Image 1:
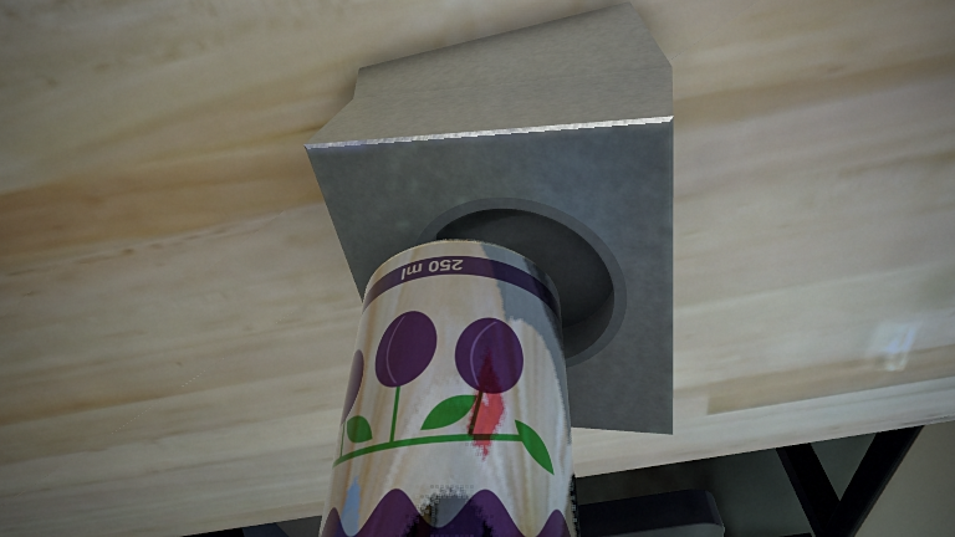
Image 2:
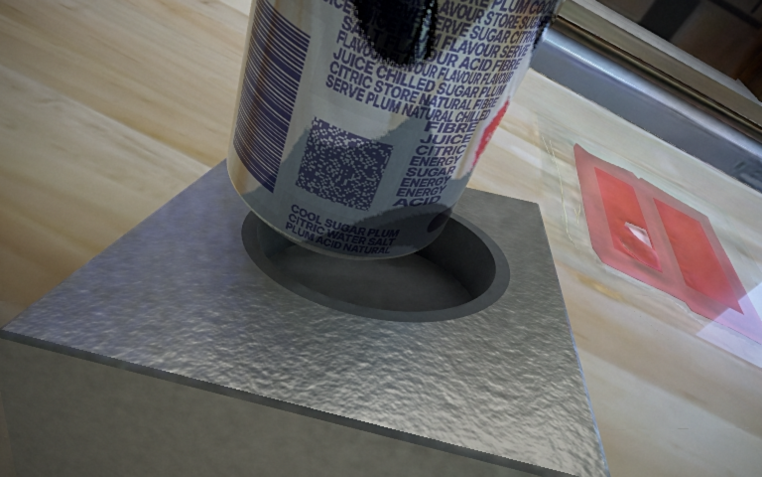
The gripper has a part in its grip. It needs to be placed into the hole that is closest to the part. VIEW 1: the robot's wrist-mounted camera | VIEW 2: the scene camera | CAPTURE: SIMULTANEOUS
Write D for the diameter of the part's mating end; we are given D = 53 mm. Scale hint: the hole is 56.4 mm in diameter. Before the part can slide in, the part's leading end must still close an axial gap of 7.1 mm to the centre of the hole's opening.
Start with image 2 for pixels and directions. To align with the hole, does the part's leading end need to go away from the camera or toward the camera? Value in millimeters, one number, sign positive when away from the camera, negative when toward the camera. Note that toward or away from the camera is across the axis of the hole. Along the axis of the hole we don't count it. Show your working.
Image 2: leading end at (337, 192), hole at (378, 240)
Image 1: leading end at (462, 293), hole at (513, 293)
Let g be the gap along the axis, d the offset away from image 2's camera, and s the offset to the right in image 2
s ≈ -11.7 mm
In image 2 it looks 9.2 mm out along the axis: 0.89 g + 0.46 d + 0.02 s = 9.2
In image 1 it looks 4.4 mm out along the axis: 0.65 g - 0.67 d - 0.37 s = 4.4
Solving: g = 7.1 mm, d = 6.8 mm
Answer: -6.8
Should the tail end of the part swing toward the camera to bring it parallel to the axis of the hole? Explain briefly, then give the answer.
If it were straight, the part would be seen about 67° from end-on
It's seen about 53° from end-on
Its tail end leans 67 - 53 = 14° toward the camera, so its leading end points away from the camera
Answer: no
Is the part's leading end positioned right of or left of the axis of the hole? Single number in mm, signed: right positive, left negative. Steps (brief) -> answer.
Leading end at (337, 192), hole at (378, 240)
Gap along the axis ≈ 7.1 mm
Pushed straight in, it lands at (333, 219)
Its miss has a component of 48.6 px left
Scale that way ≈ 4.14 px/mm
Offset = 48.6 / 4.14 = 11.7 mm
Answer: -11.7
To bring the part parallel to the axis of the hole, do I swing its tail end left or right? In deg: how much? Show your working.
Leading end at (337, 192)
30 mm back along its center line: (374, 82)
If it were straight, that would be at (356, 66)
The difference has a component of 21.6 px right
At about 4.76 px/mm, that's 21.6 / 4.76 = 4.5 mm
Its tail end leans asin(4.5 / 30) = 9° that way, so its leading end points left
Answer: left, 9°
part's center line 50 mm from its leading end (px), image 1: (454, 465)
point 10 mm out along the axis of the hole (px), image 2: (386, 202)
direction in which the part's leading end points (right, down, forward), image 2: [-0.31, 0.70, 0.64]
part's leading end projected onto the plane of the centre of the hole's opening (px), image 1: (469, 278)
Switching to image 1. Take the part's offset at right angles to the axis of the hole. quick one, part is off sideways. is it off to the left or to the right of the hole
to the left
